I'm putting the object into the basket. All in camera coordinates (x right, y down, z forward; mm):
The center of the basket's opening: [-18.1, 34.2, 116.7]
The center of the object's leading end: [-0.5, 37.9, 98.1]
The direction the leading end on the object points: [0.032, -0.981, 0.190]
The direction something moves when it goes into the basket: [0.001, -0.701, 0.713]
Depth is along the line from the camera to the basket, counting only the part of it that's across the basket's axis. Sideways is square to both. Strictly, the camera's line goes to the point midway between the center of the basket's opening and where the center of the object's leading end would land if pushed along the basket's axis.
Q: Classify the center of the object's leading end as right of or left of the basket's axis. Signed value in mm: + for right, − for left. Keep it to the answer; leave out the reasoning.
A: 16.6
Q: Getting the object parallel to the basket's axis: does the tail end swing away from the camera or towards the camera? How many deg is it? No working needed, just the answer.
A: Towards, 35 degrees
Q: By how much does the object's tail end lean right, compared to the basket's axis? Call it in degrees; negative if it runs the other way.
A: 1
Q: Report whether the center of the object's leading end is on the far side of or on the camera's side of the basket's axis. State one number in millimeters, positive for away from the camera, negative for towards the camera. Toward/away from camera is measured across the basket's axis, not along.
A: -12.0
